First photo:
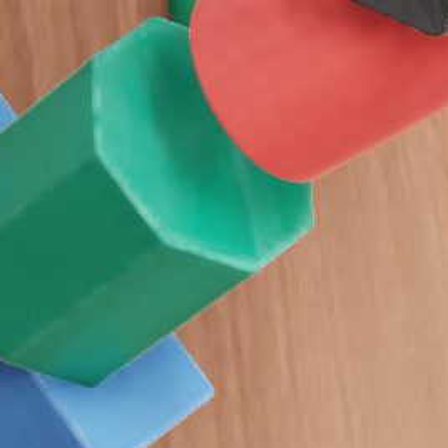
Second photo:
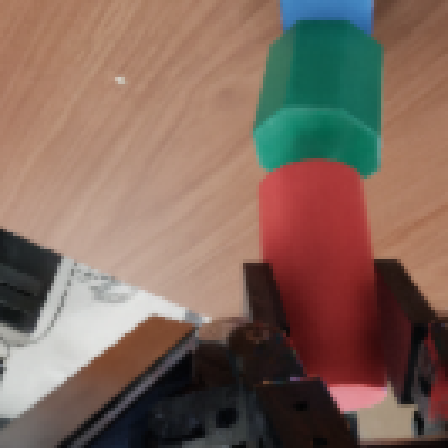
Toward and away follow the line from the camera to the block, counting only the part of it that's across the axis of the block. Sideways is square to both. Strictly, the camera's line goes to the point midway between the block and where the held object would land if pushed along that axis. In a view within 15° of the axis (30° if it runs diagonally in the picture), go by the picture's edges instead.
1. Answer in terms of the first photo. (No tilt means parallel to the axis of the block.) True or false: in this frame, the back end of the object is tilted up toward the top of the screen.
False
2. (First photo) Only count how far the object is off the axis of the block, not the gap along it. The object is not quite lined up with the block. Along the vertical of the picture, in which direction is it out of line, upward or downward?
Upward
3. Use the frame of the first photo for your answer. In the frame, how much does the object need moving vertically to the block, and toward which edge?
1.5 mm, toward the bottom edge
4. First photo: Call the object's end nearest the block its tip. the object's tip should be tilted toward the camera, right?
no
